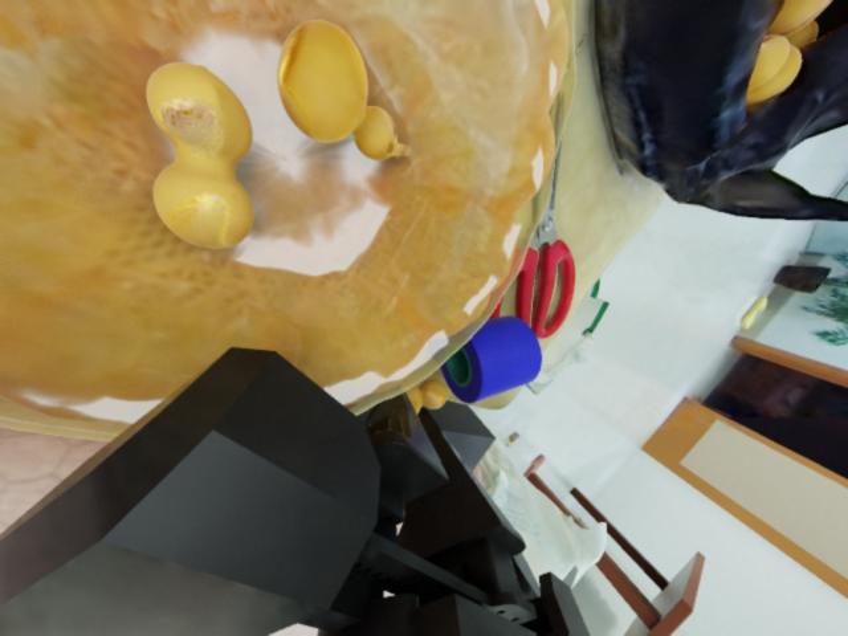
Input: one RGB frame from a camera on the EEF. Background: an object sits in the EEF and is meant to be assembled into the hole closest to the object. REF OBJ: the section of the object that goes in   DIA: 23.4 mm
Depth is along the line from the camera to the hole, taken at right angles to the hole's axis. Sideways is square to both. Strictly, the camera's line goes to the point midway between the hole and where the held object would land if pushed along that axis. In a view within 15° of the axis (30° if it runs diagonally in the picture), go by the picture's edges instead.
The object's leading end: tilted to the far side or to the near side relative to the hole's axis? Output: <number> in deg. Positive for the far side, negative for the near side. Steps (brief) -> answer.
If it were straight, the object would be seen about 64° from end-on
It's seen about 78° from end-on
Its rear end leans 78 - 64 = 14° to the far side, so its leading end points to the near side
Answer: -14
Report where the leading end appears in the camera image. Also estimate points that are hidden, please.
[448, 390]
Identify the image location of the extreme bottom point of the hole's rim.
[463, 383]
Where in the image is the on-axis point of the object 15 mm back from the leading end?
[426, 395]
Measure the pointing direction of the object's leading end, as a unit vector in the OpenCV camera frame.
[0.98, -0.14, 0.15]
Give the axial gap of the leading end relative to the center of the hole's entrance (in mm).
10.2
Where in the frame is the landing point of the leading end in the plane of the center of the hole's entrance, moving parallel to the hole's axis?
[461, 386]
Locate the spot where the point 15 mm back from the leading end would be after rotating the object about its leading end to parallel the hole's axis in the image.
[428, 397]
